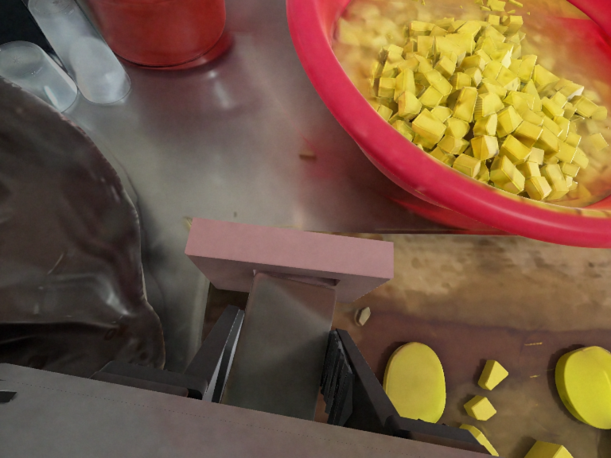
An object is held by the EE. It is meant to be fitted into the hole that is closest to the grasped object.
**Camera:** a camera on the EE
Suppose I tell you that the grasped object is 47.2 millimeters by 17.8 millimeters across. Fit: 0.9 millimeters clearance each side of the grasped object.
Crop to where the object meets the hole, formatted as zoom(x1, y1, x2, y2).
zoom(160, 218, 400, 458)
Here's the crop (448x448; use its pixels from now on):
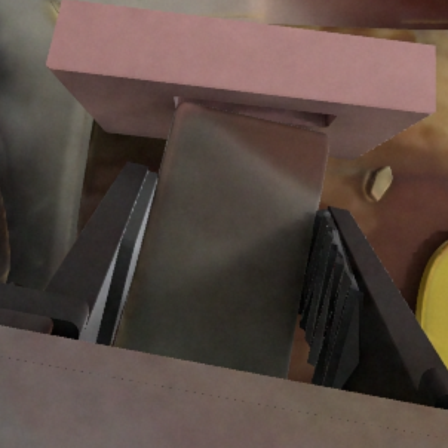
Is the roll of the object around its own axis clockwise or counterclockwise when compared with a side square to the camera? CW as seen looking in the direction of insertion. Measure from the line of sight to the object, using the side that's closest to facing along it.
Clockwise
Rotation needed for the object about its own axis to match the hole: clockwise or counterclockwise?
Counterclockwise
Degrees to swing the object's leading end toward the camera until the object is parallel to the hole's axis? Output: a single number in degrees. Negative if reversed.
-3
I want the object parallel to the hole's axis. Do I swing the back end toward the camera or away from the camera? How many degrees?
Toward, 3°
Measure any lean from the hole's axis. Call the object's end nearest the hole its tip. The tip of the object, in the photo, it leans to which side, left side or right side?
right
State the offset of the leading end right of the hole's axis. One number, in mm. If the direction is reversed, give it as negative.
0
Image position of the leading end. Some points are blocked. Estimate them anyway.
(253, 119)
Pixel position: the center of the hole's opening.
(254, 112)
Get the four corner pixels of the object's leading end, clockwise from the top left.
(181, 97), (333, 133), (316, 138), (177, 105)
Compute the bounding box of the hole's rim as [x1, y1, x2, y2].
[173, 96, 339, 127]
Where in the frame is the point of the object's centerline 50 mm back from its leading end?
(215, 295)
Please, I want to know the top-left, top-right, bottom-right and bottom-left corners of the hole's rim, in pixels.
(173, 96), (339, 115), (326, 127), (176, 110)
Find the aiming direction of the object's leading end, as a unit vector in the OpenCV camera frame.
[0.20, -0.93, 0.31]
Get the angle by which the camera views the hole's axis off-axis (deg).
78°
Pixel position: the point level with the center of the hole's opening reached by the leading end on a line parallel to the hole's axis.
(254, 112)
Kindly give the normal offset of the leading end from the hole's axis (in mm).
1 mm
